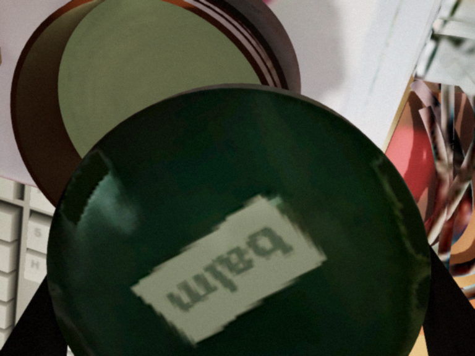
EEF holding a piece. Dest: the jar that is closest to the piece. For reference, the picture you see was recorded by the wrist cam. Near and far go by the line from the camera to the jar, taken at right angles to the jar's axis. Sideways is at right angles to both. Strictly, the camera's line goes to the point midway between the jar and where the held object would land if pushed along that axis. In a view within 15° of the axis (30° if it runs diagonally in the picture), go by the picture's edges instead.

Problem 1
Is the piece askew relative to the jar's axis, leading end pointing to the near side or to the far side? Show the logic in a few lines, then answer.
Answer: If it were straight, the piece would be seen about 35° from end-on
It's seen about 22° from end-on
Its rear end leans 35 - 22 = 13° to the near side, so its leading end points to the far side
So: far side

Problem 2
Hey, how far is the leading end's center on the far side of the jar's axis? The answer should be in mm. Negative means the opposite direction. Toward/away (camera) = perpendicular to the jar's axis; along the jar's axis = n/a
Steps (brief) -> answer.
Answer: Leading end at (238, 256), jar at (141, 136)
Gap along the axis ≈ 18.3 mm
Pushed straight on, it lands at (250, 218)
Its miss has a component of 15.6 px to the far side
Scale that way ≈ 3.32 px/mm
Offset = 15.6 / 3.32 = 4.7 mm
So: 4.7

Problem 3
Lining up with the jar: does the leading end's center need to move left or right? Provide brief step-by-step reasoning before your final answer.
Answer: Leading end at (238, 256), jar at (141, 136)
Gap along the axis ≈ 18.3 mm
Pushed straight on, it lands at (250, 218)
Its miss has a component of 135.6 px right
Scale that way ≈ 3.8 px/mm
Offset = 135.6 / 3.8 = 35.7 mm
So: left

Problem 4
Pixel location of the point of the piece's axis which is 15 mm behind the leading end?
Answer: (234, 283)

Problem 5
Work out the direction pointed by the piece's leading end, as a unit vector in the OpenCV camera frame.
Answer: [0.06, -0.24, 0.97]

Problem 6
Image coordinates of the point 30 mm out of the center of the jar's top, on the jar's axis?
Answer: (92, 187)

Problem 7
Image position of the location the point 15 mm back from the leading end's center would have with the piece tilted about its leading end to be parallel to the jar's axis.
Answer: (226, 294)
